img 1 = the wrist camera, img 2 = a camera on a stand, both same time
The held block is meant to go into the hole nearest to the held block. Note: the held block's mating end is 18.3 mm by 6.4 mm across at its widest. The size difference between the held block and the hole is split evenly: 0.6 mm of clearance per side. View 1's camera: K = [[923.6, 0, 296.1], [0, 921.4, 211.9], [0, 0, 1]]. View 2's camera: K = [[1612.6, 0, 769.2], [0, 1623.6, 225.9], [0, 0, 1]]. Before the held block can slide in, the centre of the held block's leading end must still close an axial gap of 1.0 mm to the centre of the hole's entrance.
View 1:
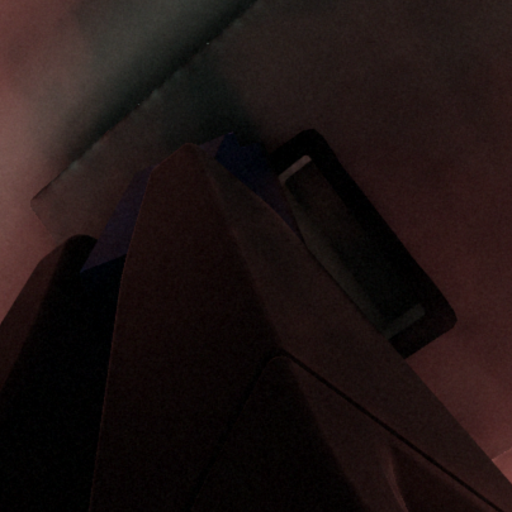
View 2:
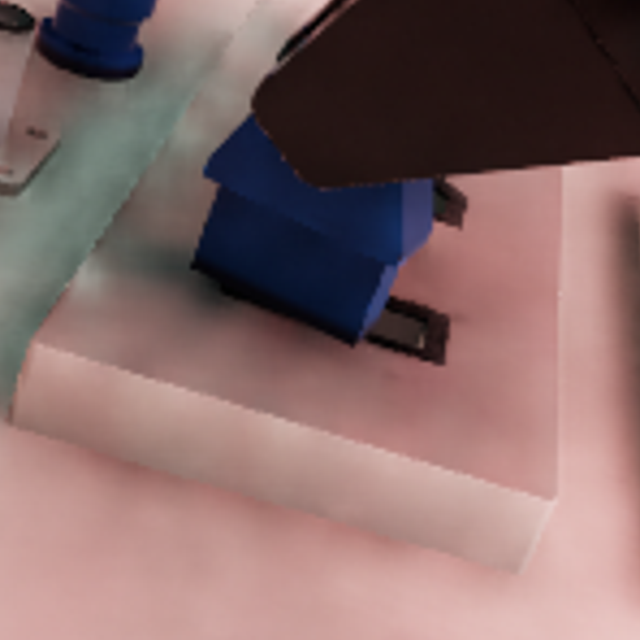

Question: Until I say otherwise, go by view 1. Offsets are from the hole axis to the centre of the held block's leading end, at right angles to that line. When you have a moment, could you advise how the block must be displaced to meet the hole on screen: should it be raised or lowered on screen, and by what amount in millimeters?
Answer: Lowered, 1.5 mm

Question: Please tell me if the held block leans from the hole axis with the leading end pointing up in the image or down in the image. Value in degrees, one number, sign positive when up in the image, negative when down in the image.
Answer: 1

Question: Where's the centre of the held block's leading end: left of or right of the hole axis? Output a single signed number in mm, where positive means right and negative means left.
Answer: -6.6

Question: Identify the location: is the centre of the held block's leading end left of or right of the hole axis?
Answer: Left

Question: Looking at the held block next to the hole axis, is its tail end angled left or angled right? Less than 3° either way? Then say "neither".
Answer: neither

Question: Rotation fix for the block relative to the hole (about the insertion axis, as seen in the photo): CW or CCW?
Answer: CCW
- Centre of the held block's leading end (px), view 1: (270, 237)
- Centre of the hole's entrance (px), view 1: (337, 254)
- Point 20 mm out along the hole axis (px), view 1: (273, 309)
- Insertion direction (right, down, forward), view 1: [0.29, -0.17, 0.94]
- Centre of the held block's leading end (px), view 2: (284, 297)
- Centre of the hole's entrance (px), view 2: (337, 304)
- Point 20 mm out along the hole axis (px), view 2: (399, 137)
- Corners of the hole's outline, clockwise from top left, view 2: (252, 259), (429, 317), (423, 350), (238, 290)
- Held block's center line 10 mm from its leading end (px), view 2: (316, 212)
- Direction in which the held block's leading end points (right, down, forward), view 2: [-0.41, 0.86, 0.31]
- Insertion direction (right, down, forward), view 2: [-0.40, 0.86, 0.32]
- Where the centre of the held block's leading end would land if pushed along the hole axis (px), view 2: (281, 306)
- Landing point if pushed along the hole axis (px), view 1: (273, 235)
